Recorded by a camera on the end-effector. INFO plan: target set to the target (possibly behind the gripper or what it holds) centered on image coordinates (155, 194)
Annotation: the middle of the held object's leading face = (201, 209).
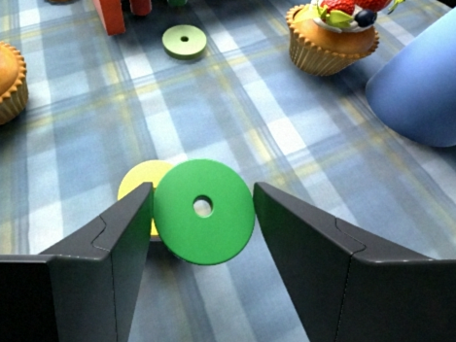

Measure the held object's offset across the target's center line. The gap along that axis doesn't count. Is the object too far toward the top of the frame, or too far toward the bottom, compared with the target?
Too far toward the bottom
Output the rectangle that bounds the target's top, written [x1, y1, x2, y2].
[117, 160, 192, 235]
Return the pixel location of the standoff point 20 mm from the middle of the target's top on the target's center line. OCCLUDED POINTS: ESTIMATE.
(153, 184)
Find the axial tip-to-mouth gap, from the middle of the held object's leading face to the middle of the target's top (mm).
31.0 mm
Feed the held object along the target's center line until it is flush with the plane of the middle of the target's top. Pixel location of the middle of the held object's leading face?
(195, 222)
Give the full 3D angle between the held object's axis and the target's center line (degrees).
1 deg
